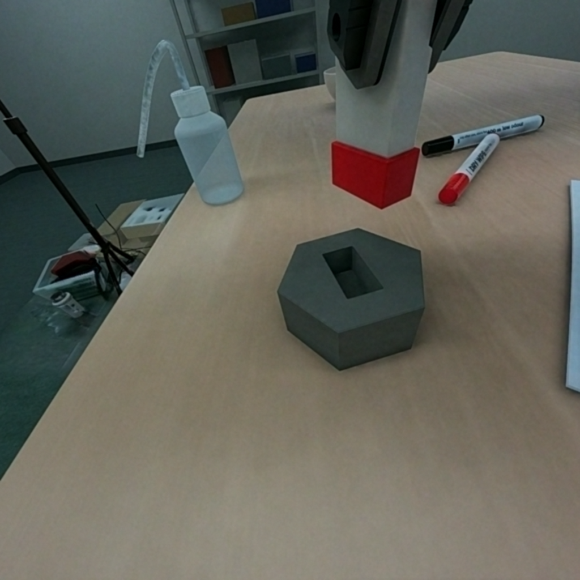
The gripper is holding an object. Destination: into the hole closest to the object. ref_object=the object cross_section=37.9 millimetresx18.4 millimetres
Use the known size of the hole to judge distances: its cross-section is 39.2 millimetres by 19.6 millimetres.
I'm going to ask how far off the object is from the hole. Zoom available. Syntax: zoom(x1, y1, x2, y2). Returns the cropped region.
zoom(210, 30, 500, 320)
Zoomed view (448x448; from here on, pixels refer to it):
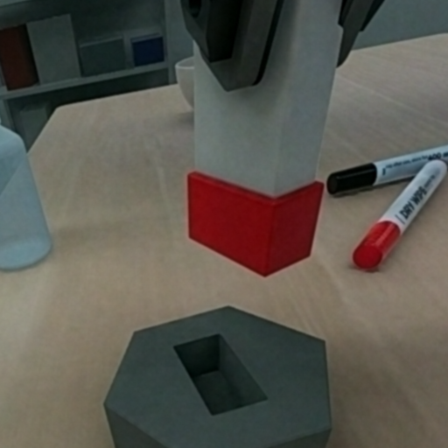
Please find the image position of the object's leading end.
(244, 247)
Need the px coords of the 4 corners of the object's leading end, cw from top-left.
(187, 238), (229, 221), (311, 257), (264, 279)
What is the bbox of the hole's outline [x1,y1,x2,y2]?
[172, 333, 269, 416]
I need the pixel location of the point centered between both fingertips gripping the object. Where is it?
(276, 22)
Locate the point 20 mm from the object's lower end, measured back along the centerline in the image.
(249, 181)
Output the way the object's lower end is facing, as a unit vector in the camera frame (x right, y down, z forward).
[0.14, 0.69, 0.71]
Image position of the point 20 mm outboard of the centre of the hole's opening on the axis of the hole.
(217, 324)
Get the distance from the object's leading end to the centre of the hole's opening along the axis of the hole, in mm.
35
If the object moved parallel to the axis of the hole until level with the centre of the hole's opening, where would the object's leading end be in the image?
(239, 333)
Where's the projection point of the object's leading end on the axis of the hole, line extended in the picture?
(217, 282)
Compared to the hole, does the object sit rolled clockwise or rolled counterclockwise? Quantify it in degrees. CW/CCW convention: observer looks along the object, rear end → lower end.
15° counterclockwise
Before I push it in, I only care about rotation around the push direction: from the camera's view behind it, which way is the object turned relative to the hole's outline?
Counterclockwise
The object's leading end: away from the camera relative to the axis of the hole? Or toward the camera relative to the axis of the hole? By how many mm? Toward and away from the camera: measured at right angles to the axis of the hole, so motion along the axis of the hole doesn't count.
22 mm away
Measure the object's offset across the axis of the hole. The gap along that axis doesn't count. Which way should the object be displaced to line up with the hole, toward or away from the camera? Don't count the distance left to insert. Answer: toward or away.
toward
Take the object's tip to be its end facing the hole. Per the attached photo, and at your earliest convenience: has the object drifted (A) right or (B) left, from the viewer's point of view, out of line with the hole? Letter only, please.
A
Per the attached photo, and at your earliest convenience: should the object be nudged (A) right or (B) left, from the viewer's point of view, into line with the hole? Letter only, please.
B
